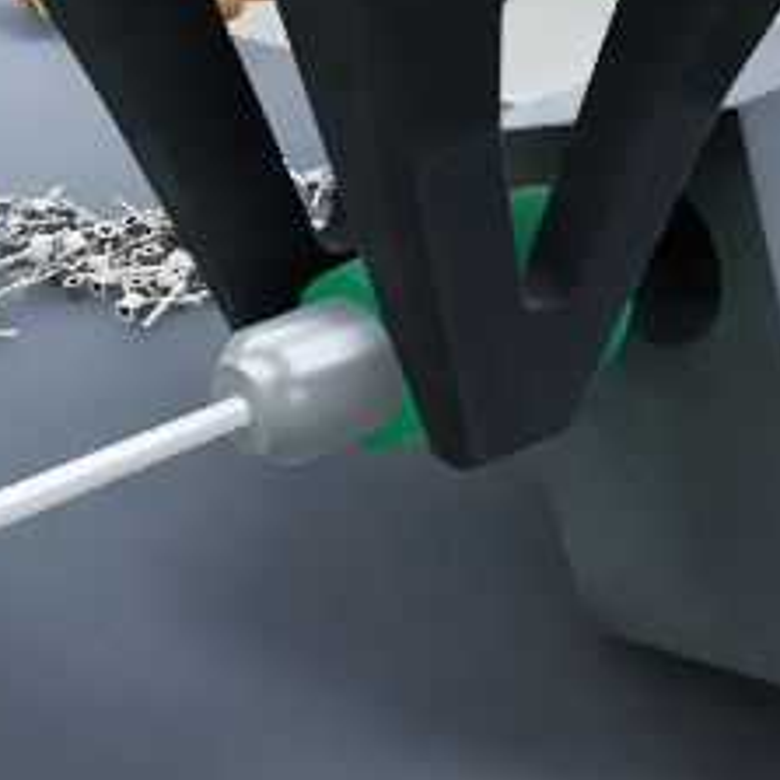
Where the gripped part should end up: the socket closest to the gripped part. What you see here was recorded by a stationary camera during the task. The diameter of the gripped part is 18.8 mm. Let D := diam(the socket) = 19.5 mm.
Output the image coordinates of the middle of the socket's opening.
(650,259)
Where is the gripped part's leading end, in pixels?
(566,276)
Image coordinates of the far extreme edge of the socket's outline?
(597,283)
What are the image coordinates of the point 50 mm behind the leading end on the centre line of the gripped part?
(119,459)
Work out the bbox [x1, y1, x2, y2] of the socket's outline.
[583, 166, 722, 348]
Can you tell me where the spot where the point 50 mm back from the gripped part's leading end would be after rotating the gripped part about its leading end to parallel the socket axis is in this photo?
(102,492)
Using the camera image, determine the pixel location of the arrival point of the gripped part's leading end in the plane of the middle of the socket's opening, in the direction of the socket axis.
(632,246)
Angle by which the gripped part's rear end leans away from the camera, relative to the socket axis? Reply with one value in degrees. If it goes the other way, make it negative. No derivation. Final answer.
-7
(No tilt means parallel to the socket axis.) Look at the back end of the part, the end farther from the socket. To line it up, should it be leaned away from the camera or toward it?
Away
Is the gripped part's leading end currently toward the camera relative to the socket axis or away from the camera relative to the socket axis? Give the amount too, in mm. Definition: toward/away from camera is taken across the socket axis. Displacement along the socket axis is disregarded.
away, 1.7 mm
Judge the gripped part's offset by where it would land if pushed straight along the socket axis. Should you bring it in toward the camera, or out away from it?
In toward the camera
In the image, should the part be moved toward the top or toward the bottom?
Bottom
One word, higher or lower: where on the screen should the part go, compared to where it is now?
lower
